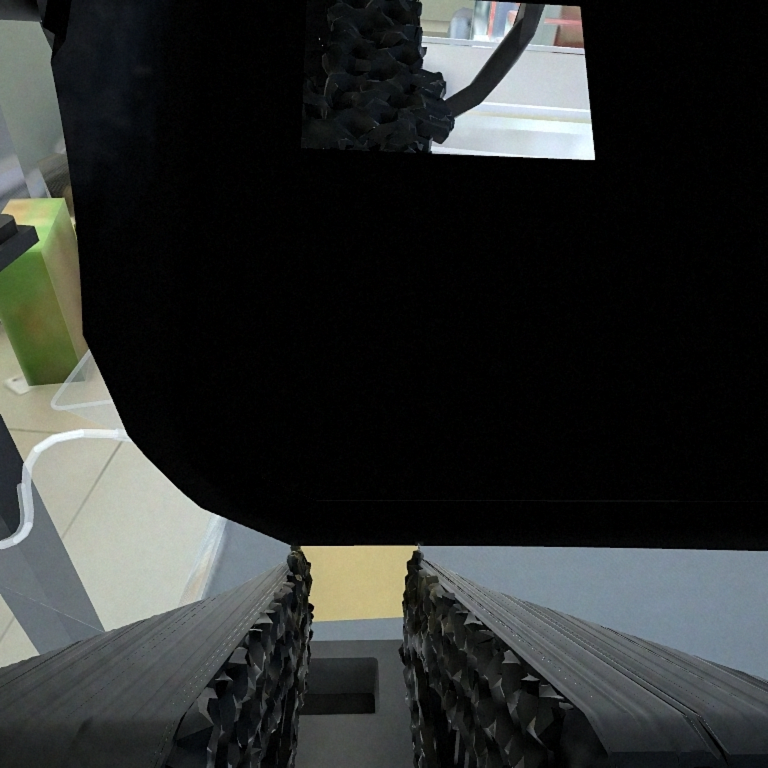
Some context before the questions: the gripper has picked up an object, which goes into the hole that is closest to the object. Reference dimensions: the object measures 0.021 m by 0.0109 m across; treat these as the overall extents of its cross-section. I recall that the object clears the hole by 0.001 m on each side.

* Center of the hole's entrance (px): (330, 685)
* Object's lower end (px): (355, 598)
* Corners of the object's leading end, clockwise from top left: (303, 578), (403, 574), (410, 618), (301, 624)
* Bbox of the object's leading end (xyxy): [301, 574, 410, 624]
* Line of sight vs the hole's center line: 24°
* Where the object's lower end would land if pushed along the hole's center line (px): (352, 679)
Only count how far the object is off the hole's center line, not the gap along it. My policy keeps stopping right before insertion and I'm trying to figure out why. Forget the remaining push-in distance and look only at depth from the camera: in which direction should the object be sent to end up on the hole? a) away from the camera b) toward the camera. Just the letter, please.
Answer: b
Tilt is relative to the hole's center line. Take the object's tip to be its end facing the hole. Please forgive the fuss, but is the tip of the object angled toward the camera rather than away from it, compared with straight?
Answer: Yes
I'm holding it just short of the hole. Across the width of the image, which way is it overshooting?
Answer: To the right.
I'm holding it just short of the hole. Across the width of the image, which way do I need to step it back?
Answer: To the left.
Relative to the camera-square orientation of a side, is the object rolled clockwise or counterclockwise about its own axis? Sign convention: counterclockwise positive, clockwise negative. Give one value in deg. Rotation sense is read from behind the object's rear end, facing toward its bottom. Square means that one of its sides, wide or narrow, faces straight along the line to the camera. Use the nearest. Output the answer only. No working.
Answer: 5
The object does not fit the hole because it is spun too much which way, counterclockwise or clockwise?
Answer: counterclockwise
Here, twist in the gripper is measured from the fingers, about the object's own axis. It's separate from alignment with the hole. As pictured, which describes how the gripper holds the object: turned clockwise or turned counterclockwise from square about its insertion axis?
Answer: It's held turned counterclockwise from square.
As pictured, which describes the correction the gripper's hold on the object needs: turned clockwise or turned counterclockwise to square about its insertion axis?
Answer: It needs to be turned clockwise.
